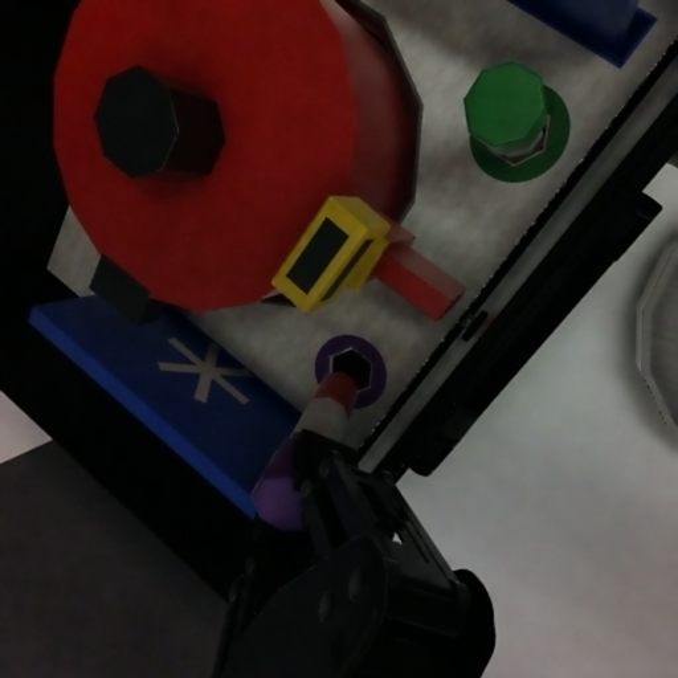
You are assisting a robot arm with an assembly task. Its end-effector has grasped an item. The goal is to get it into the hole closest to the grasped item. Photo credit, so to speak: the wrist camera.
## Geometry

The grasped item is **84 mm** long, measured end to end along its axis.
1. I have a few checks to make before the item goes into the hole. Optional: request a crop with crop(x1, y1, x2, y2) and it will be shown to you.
crop(240, 300, 380, 440)
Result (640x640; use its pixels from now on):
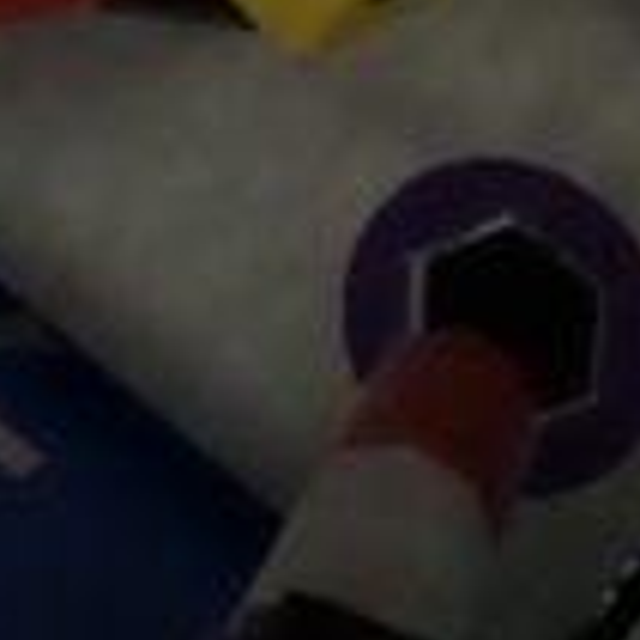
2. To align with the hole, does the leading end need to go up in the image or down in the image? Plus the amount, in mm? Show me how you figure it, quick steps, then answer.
Leading end at (472, 366), hole at (502, 331)
Gap along the axis ≈ 2.1 mm
Pushed straight in, it lands at (480, 359)
Its miss has a component of 31.3 px down in the image
Scale that way ≈ 10.22 px/mm
Offset = 31.3 / 10.22 = 3.1 mm
Final answer: up, 3.1 mm
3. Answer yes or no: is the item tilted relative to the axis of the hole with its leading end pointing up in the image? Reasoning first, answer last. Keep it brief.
Leading end at (472, 366)
30 mm back along its center line: (399, 521)
If it were straight, that would be at (341, 472)
The difference has a component of 43.6 px down in the image
At about 11.49 px/mm, that's 43.6 / 11.49 = 3.8 mm
Its rear end leans asin(3.8 / 30) = 7° that way, so its leading end points up in the image
Final answer: yes
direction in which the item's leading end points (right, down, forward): [0.21, -0.35, 0.91]
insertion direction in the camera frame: [0.37, -0.22, 0.90]
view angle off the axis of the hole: 27 degrees
